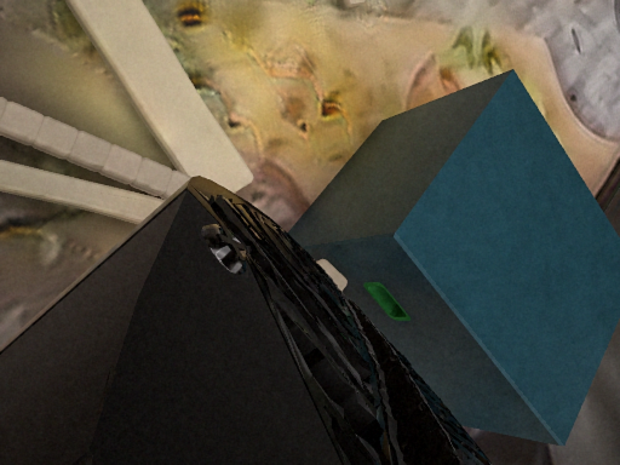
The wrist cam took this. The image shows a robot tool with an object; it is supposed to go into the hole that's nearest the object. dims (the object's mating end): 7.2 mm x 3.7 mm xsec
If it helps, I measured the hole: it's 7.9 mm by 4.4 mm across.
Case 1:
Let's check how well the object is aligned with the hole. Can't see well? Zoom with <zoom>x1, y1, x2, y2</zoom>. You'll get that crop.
<zoom>240, 130, 460, 350</zoom>
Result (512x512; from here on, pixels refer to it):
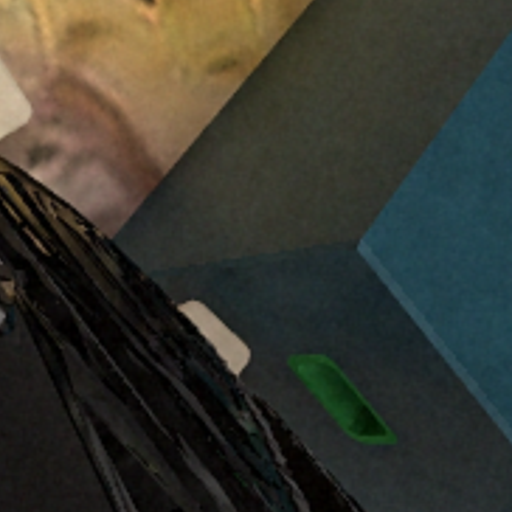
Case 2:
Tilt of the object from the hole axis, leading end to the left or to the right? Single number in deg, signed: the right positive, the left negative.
1
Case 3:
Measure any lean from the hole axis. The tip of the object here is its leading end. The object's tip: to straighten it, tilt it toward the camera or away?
Away, by 3°.
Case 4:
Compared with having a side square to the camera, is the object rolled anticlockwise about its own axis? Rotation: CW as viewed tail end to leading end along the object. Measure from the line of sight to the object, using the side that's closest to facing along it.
no
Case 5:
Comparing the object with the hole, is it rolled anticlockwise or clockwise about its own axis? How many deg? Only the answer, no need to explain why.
11 degrees anticlockwise
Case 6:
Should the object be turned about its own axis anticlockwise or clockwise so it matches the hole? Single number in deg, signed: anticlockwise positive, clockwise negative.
-11
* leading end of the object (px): [217, 326]
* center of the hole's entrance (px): [341, 400]
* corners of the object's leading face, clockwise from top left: [177, 301], [196, 293], [257, 352], [237, 358]
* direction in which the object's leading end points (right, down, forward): [0.59, -0.70, 0.41]
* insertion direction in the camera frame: [0.56, -0.69, 0.46]
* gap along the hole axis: 1.2 mm
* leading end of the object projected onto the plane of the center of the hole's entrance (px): [225, 315]
